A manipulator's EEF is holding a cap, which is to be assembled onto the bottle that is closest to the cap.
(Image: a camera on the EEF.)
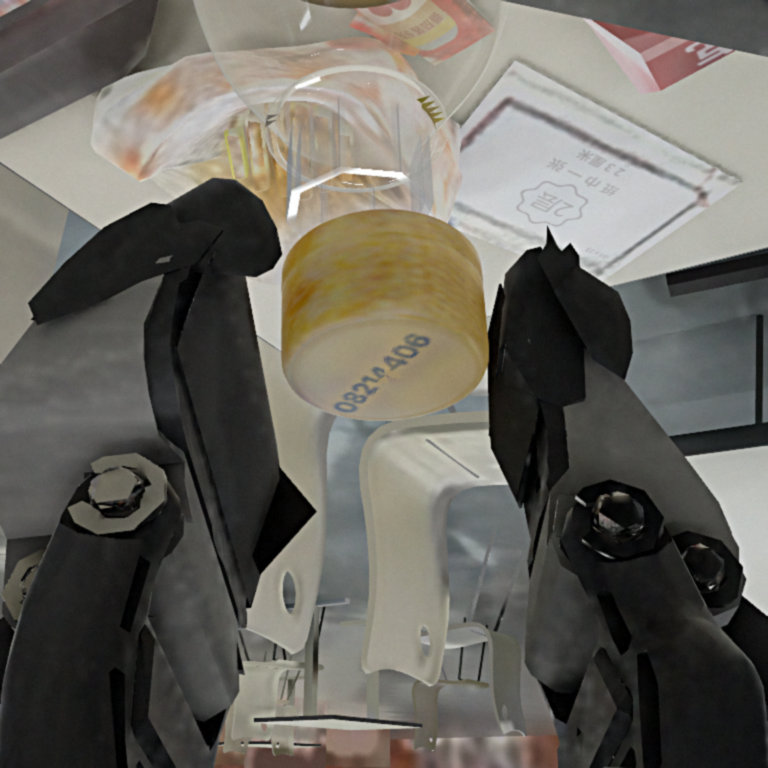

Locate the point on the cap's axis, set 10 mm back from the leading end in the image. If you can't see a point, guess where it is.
(384, 331)

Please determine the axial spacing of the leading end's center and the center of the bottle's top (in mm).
14.4

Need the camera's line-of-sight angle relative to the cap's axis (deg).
51

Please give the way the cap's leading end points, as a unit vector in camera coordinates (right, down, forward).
[-0.03, -0.85, 0.52]

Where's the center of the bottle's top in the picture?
(359, 213)

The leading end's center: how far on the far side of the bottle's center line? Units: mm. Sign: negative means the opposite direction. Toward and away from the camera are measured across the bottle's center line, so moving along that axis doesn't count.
-4.6

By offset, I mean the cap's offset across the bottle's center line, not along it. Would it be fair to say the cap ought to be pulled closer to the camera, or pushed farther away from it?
pushed

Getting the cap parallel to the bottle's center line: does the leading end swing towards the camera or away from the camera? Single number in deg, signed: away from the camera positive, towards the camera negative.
-7

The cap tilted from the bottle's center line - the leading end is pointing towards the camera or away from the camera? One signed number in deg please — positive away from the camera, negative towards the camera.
7

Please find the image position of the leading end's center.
(381, 275)

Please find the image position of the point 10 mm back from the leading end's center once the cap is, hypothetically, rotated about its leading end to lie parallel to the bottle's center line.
(383, 336)

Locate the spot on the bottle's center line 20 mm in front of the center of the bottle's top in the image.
(360, 324)

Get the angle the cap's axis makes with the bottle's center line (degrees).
7
